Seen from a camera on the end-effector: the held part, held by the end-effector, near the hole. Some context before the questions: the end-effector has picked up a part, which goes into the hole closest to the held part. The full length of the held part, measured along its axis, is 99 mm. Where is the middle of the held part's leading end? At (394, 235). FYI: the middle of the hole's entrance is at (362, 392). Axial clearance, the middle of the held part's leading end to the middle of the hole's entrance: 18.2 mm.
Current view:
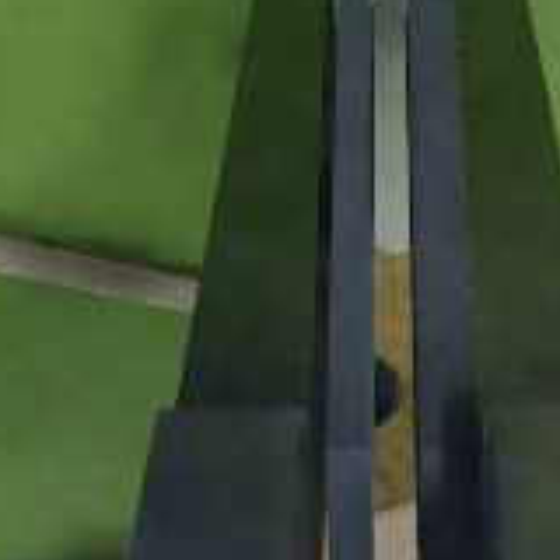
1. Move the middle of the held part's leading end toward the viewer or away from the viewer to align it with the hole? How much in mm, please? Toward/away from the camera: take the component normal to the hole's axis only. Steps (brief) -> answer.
Leading end at (394, 235), hole at (362, 392)
Gap along the axis ≈ 18.2 mm
Pushed straight in, it lands at (400, 326)
Its miss has a component of 61.8 px away from the viewer
Scale that way ≈ 9.68 px/mm
Offset = 61.8 / 9.68 = 6.4 mm
Final answer: Toward, 6.4 mm

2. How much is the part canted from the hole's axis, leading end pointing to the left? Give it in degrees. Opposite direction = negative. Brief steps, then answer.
Leading end at (394, 235)
30 mm back along its center line: (390, 45)
If it were straight, that would be at (381, 41)
The difference has a component of 8.1 px to the right
At about 13.19 px/mm, that's 8.1 / 13.19 = 0.6 mm
Its tail end leans asin(0.6 / 30) = 1° that way, so its leading end points to the left
Final answer: 1

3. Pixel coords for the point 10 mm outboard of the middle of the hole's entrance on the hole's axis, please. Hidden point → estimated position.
(357, 347)

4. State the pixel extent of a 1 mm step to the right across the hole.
10.4

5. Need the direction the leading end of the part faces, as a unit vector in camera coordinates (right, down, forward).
[-0.01, 0.65, 0.76]
